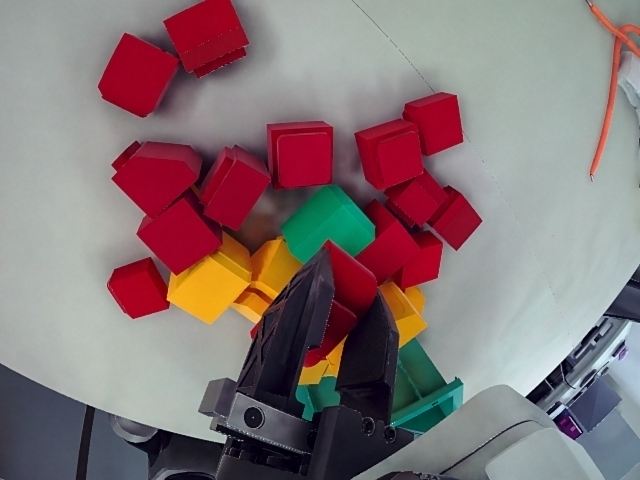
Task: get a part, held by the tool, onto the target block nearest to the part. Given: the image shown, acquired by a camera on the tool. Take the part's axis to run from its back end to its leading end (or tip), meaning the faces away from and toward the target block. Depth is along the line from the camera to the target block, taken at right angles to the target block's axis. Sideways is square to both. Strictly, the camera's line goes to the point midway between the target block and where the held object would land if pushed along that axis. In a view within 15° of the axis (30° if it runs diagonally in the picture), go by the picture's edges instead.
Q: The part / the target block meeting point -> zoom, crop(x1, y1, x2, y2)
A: crop(200, 130, 450, 380)
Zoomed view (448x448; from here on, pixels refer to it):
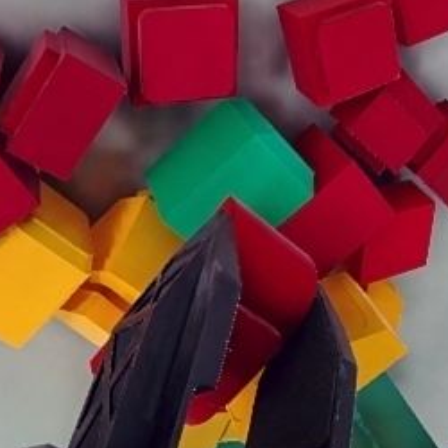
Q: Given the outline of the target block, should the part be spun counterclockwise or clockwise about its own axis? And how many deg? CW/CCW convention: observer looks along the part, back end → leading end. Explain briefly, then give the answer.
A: Across its leading end, its midline runs from (132, 385) to (271, 226)
Matched to the target block, that would run from (124, 380) to (279, 233)
So it's rolled about 6° counterclockwise
=> 6° clockwise
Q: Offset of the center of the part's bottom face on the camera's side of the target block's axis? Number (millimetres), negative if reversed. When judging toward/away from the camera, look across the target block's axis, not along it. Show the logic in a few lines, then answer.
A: Leading end at (199, 310), target block at (242, 205)
Gap along the axis ≈ 22.3 mm
Pushed straight on, it lands at (181, 264)
Its miss has a component of 26.5 px away from the camera
Scale that way ≈ 2.56 px/mm
Offset = 26.5 / 2.56 = 10.4 mm
=> -10.4
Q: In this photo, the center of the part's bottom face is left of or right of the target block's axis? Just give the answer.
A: left
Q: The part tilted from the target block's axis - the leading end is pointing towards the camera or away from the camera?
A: away
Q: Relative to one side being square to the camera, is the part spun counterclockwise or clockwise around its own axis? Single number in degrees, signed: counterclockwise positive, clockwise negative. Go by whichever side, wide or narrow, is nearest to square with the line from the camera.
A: 31
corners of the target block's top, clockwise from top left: (161, 218), (259, 130), (316, 192), (226, 271)
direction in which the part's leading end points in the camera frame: [-0.22, -0.31, 0.93]
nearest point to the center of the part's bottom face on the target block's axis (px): (267, 246)
